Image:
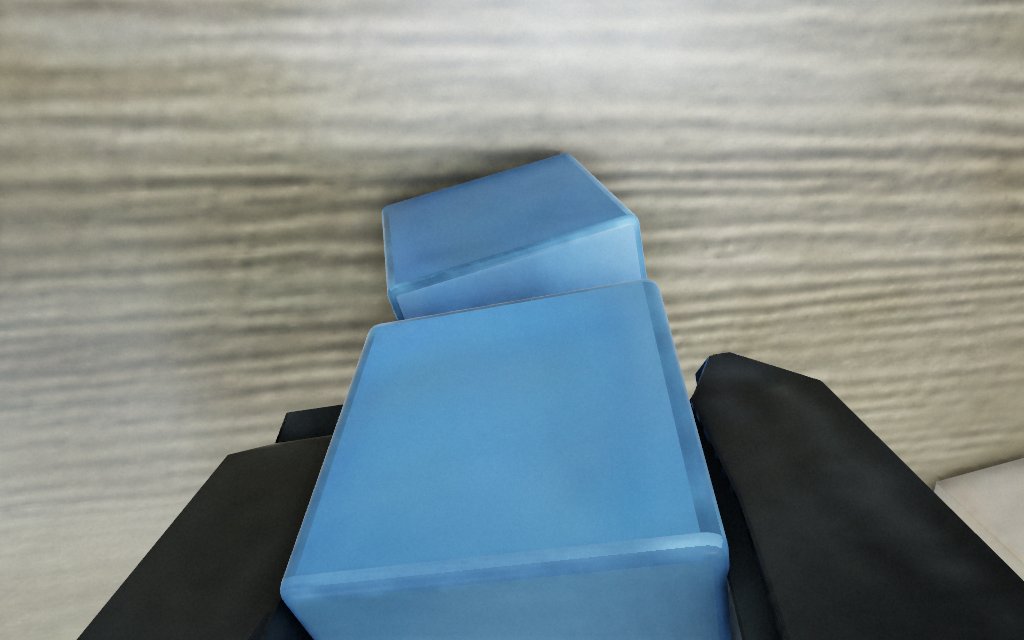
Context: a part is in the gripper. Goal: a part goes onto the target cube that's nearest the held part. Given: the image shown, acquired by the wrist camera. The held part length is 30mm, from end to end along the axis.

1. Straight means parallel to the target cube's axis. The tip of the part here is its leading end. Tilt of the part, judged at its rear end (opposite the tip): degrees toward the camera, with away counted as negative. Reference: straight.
-3°

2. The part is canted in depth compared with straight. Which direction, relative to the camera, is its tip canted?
Toward the camera

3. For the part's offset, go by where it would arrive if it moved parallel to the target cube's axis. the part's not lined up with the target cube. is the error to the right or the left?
to the left

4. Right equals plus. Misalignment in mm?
-2.6 mm

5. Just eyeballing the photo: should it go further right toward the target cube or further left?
It should go further right.

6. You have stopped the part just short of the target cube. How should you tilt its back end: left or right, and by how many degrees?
Right, 15°

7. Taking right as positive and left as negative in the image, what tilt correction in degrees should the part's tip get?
-15°

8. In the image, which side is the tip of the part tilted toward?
Right

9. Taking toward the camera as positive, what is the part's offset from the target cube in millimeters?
1.4 mm

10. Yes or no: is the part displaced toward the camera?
Yes
